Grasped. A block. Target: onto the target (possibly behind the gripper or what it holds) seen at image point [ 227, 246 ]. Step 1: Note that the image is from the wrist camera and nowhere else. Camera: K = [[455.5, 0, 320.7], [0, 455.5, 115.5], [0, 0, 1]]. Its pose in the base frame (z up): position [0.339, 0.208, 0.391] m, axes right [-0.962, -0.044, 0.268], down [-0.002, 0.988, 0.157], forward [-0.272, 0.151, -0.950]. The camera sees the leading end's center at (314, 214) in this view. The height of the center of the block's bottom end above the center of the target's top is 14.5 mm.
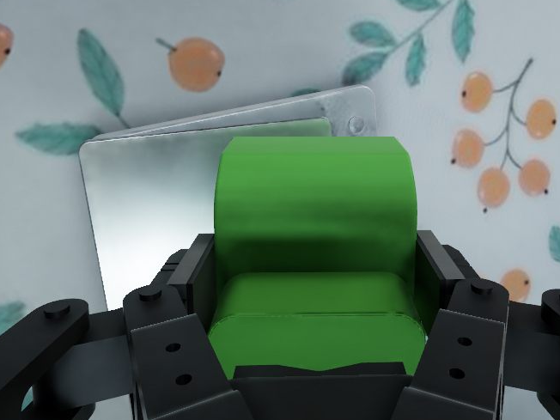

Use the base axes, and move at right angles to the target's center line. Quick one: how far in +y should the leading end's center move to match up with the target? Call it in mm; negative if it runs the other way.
17
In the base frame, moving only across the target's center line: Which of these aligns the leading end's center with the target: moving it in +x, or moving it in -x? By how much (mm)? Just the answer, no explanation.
+x, 32 mm
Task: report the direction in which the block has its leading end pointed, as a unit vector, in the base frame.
[-0.24, -0.03, -0.97]
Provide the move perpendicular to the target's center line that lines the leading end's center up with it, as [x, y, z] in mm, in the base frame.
[32.3, 17.2, 0.0]
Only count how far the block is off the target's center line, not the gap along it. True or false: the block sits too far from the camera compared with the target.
False
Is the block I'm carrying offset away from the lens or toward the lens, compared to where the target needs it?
It's offset toward the lens.
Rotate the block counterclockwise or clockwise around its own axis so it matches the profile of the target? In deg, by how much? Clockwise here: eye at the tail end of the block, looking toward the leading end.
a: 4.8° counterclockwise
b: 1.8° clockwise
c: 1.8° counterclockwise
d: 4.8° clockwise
a
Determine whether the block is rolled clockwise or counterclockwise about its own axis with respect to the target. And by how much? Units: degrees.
clockwise, 4.8°
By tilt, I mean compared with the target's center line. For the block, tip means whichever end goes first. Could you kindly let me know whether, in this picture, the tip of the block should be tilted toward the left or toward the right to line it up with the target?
The tip should be tilted toward the left.
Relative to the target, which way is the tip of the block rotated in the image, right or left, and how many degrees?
Right, 13.7 degrees
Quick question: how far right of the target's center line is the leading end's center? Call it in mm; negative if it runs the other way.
36
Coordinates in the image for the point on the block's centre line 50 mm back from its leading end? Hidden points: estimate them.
(316, 283)
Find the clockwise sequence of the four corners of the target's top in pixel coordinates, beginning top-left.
(74, 142), (332, 109), (348, 328), (119, 387)
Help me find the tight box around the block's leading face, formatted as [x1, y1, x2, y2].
[232, 136, 396, 288]
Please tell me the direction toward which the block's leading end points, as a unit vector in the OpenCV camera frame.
[-0.02, -0.18, 0.98]
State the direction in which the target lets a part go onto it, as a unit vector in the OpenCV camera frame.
[-0.27, -0.16, 0.95]
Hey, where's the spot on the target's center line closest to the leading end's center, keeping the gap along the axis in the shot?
(230, 262)
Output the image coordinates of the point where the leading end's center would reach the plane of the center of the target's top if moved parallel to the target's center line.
(305, 201)
